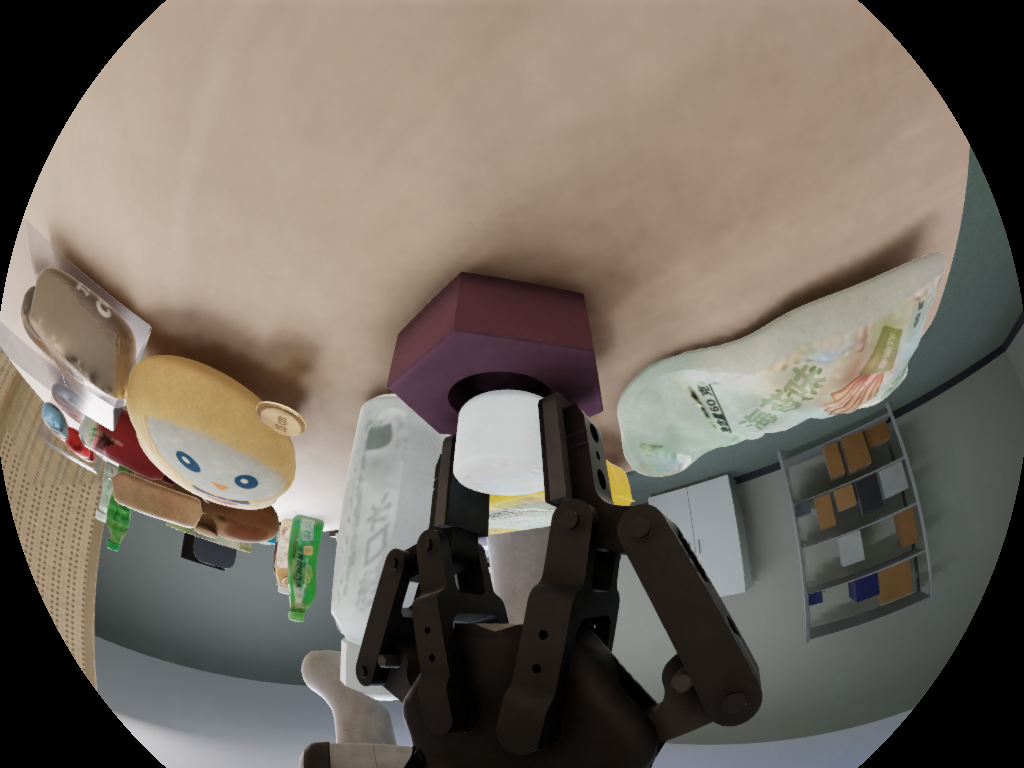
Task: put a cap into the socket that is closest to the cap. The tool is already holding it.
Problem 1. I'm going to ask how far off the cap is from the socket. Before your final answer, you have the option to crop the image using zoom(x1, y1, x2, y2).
zoom(400, 310, 600, 510)
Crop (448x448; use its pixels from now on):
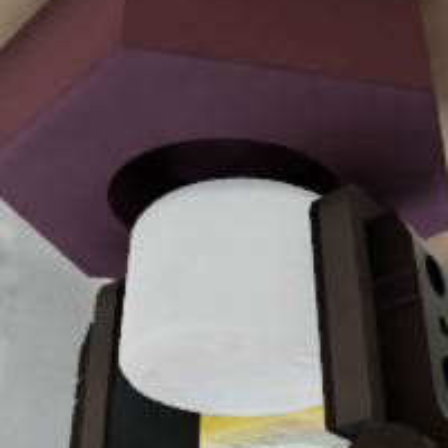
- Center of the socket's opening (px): [225, 204]
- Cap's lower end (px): [243, 240]
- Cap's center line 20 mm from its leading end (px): [242, 350]
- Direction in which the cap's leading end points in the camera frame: [0.01, -0.80, 0.60]
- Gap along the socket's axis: 4 mm
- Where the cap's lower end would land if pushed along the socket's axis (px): [243, 221]
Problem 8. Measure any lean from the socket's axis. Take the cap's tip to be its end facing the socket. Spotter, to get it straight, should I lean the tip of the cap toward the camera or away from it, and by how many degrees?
Toward the camera, 5°
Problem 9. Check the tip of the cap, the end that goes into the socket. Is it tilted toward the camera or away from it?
Away from it
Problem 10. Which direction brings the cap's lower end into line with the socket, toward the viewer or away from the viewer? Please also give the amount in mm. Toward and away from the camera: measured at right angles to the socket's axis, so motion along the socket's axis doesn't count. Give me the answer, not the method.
Toward, 6 mm
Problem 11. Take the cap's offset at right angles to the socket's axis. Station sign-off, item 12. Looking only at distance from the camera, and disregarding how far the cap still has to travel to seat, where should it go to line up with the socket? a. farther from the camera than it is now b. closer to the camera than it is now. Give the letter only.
b
